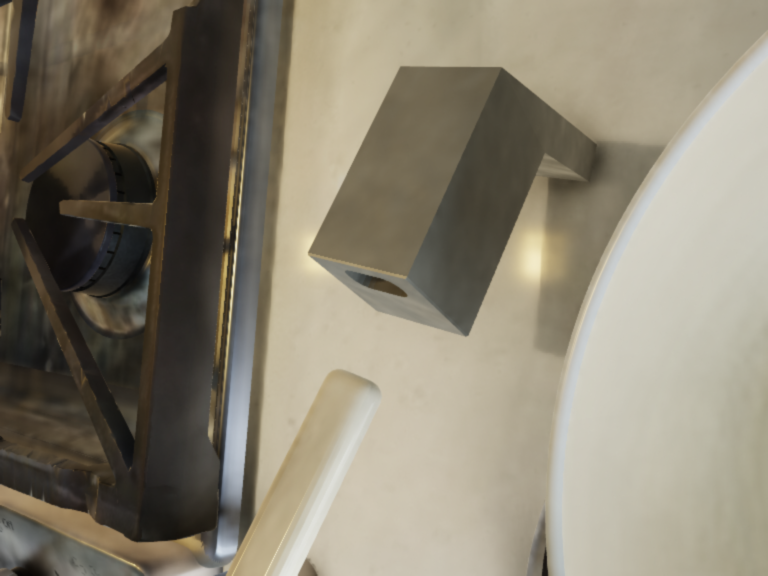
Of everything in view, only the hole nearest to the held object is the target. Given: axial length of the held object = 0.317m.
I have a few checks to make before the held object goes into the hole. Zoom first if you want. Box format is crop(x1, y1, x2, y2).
crop(210, 116, 670, 576)
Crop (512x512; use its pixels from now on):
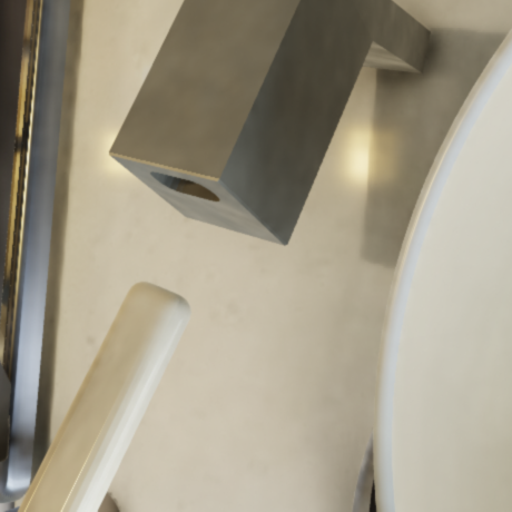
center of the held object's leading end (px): (166, 289)
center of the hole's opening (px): (184, 186)
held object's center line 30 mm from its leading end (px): (102, 423)
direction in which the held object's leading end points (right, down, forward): [0.42, -0.88, 0.20]
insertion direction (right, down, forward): [0.41, -0.88, 0.23]
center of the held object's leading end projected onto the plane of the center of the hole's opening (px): (205, 201)
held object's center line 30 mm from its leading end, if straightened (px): (104, 424)
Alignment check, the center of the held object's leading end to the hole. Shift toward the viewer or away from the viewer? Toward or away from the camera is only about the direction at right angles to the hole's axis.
toward
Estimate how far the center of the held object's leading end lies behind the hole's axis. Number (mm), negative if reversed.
5
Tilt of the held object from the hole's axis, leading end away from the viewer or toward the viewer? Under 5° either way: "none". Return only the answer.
none
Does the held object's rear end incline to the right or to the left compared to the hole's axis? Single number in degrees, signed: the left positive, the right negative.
0.9
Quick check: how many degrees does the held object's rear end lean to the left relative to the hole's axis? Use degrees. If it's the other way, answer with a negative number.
0.9
